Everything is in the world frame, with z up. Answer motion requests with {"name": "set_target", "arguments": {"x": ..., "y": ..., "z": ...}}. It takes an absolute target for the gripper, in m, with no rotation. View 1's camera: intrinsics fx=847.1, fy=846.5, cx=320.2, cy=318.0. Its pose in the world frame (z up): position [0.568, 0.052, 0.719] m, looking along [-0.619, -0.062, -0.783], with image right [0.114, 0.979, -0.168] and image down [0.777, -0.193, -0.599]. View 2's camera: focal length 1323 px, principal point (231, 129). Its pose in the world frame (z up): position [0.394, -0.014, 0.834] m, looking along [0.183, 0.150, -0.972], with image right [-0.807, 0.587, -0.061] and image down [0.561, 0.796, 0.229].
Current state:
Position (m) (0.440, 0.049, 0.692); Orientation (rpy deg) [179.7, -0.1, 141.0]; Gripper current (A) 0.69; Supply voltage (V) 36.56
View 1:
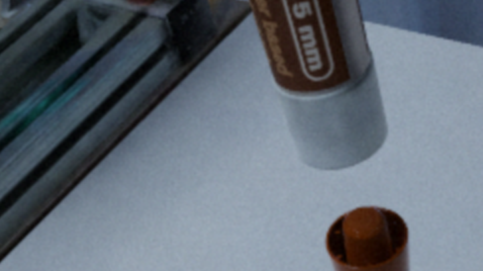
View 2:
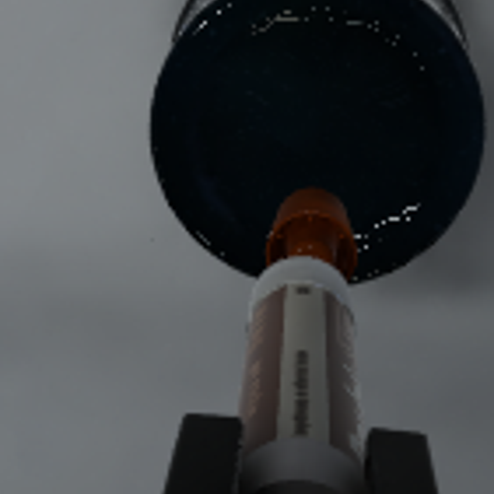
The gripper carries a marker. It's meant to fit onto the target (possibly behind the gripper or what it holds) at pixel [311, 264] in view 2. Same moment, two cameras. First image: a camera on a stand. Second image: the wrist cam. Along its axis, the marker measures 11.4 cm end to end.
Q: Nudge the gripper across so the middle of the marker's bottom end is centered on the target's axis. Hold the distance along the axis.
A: {"name": "set_target", "arguments": {"x": 0.439, "y": 0.050, "z": 0.692}}
